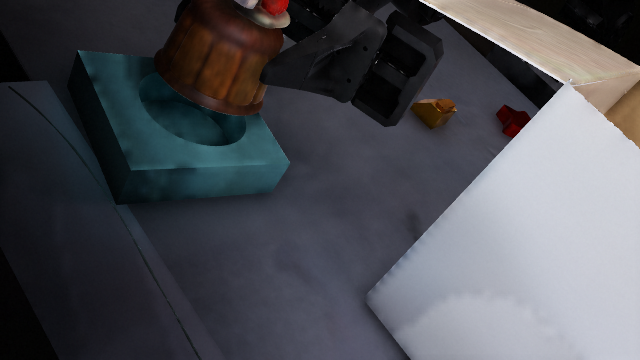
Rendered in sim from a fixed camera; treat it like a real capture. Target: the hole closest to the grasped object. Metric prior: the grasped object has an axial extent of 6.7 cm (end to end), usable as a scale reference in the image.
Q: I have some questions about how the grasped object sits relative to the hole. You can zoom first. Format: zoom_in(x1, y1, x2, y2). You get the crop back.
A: zoom_in(80, 0, 350, 270)
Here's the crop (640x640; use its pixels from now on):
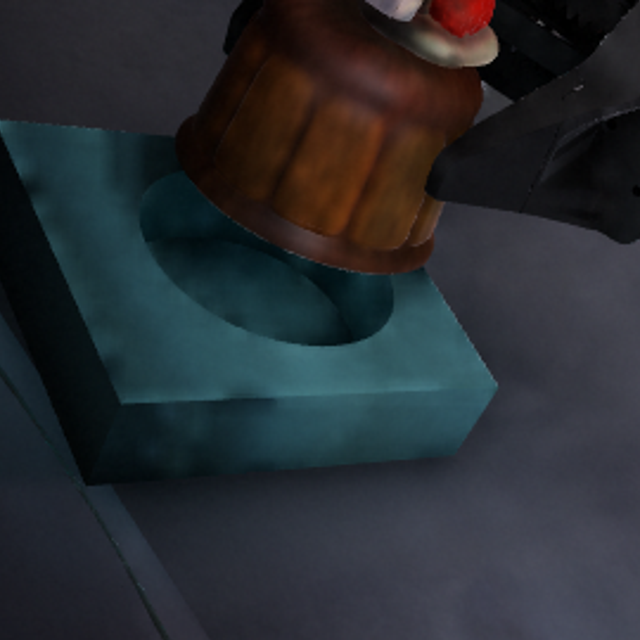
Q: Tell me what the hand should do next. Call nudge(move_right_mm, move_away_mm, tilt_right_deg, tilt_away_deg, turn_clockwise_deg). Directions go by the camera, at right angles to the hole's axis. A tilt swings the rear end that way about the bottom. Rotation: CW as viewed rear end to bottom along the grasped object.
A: nudge(-1.5, 4.9, 1, -8, 0)
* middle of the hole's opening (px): [271, 254]
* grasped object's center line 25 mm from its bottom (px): [346, 108]
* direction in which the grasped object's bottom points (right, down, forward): [-0.47, 0.75, 0.46]
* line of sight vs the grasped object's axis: 66 degrees
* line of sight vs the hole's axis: 55 degrees
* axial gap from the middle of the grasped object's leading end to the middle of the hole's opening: 0.0221 m
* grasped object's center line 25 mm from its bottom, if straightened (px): [345, 115]
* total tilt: 8 degrees
